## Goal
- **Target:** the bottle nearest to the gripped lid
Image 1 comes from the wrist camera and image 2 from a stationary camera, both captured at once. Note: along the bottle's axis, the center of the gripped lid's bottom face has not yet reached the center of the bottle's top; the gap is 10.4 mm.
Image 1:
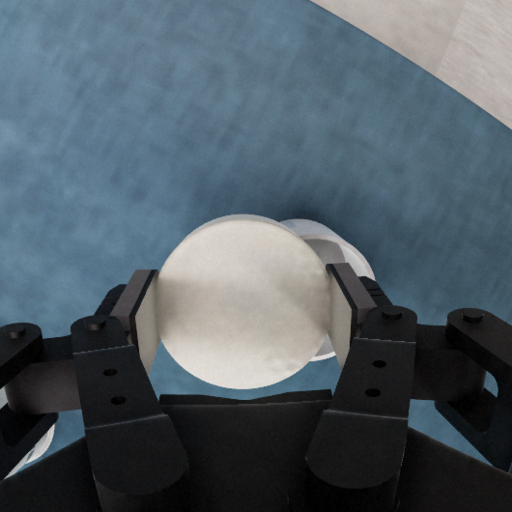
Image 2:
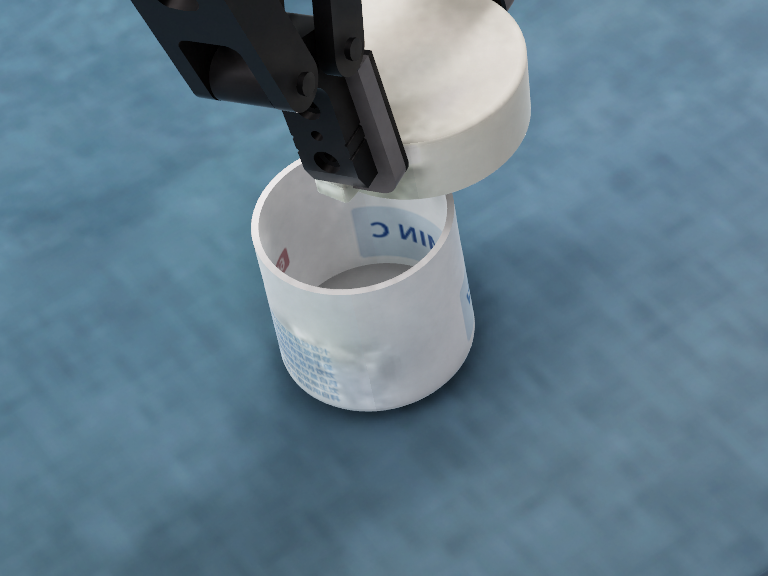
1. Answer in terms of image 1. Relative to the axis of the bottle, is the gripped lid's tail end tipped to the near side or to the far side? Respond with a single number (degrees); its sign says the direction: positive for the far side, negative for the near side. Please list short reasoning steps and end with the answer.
If it were straight, the gripped lid would be seen about 15° from end-on
It's seen about 16° from end-on
Its tail end leans 16 - 15 = 1° to the far side, so its leading end points to the near side
So: 1

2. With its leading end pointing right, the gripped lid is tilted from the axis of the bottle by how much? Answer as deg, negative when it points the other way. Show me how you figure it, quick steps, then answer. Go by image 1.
Leading end at (242, 292)
10 mm back along its center line: (243, 301)
If it were straight, that would be at (243, 300)
The difference has a component of 0.6 px left
At about 3.17 px/mm, that's 0.6 / 3.17 = 0.2 mm
Its tail end leans asin(0.2 / 10) = 1° that way, so its leading end points right
So: 1

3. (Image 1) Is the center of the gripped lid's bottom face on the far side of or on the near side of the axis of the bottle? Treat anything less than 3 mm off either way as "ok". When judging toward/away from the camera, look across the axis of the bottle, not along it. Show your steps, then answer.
Image 1: leading end at (242, 292), bottle at (312, 299)
Image 2: leading end at (419, 119), bottle at (352, 216)
Let g be the gap along the axis, d the offset away from image 1's camera, and s the offset to the right in image 1
s ≈ -21.9 mm
In image 1 it looks -14.0 mm out along the axis: 0.32 g + 0.93 d + 0.18 s = -14.0
In image 2 it looks 19.1 mm out along the axis: 0.68 g + 0.22 d - 0.7 s = 19.1
Solving: g = 10.2 mm, d = -14.3 mm
So: Near side

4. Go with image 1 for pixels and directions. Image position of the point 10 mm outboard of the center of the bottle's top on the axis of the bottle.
(317, 307)

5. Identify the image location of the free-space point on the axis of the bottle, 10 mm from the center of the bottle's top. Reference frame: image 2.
(346, 187)

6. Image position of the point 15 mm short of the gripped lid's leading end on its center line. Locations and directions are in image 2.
(411, 73)

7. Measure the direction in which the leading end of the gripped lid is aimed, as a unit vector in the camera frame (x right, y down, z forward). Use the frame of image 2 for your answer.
[0.14, 0.66, 0.74]

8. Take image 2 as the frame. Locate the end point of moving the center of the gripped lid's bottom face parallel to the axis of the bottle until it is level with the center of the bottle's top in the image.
(424, 149)

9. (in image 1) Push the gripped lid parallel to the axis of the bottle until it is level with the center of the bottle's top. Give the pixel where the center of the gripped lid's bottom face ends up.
(242, 284)
